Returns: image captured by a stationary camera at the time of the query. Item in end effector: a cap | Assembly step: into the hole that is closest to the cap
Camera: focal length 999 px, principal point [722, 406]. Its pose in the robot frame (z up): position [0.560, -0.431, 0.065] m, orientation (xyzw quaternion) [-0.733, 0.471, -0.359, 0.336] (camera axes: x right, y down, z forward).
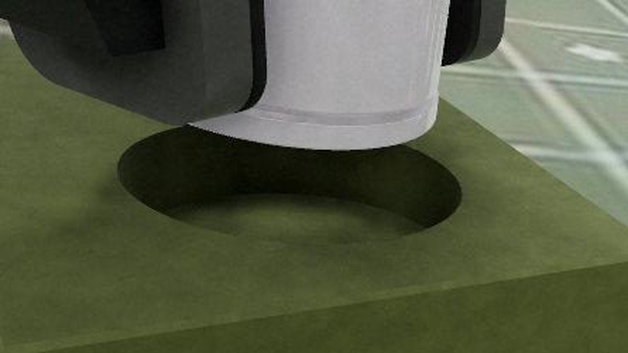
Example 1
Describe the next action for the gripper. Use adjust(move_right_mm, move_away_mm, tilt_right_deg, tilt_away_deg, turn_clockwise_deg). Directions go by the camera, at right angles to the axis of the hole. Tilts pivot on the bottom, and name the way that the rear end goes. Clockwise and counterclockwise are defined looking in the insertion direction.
adjust(1.6, 0.5, -3, 2, 0)

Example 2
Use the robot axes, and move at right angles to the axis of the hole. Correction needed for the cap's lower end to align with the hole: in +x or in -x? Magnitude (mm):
+x, 1 mm

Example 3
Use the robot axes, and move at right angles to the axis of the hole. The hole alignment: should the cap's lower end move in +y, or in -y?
-y

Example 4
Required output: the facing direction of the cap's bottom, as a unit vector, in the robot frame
[0.00, 0.07, -1.00]

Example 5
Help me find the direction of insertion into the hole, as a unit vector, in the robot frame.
[0.00, 0.00, -1.00]

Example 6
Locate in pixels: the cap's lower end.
[283, 88]

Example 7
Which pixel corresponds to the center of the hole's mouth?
[300, 175]

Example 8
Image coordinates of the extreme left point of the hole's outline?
[117, 162]

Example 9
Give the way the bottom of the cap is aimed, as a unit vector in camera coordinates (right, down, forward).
[-0.27, 0.81, 0.52]

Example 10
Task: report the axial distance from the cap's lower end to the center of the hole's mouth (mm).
10 mm

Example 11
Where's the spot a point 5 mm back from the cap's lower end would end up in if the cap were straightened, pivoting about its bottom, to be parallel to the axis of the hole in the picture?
[282, 40]

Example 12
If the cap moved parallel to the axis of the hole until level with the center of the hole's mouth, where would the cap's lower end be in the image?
[284, 176]
